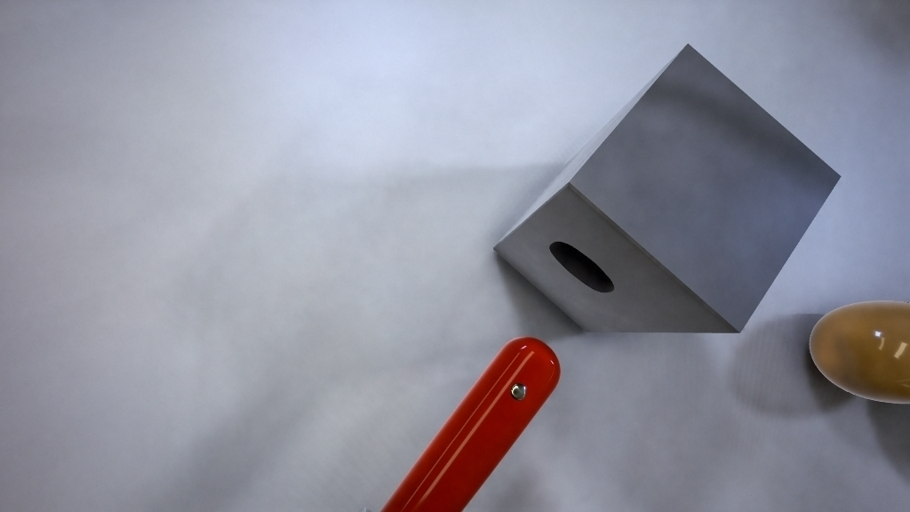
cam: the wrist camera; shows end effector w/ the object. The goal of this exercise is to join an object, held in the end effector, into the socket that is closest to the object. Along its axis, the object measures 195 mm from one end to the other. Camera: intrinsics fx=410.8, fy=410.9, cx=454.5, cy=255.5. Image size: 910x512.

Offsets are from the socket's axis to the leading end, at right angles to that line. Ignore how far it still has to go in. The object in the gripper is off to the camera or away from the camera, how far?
To the camera, 4 mm.
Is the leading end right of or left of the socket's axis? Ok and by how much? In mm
Right, 6 mm
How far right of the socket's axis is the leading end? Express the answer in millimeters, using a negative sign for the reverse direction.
6
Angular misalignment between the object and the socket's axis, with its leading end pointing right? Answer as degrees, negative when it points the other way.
-1
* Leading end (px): [545, 344]
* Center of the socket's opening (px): [580, 267]
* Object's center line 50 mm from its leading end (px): [439, 485]
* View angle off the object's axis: 79°
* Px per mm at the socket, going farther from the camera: 1.2
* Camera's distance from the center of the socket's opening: 14.3 cm
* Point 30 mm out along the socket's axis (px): [525, 336]
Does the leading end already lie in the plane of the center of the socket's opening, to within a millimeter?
No
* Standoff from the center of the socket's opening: 29 mm
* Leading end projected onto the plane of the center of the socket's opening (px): [599, 275]
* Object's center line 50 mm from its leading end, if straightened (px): [437, 484]
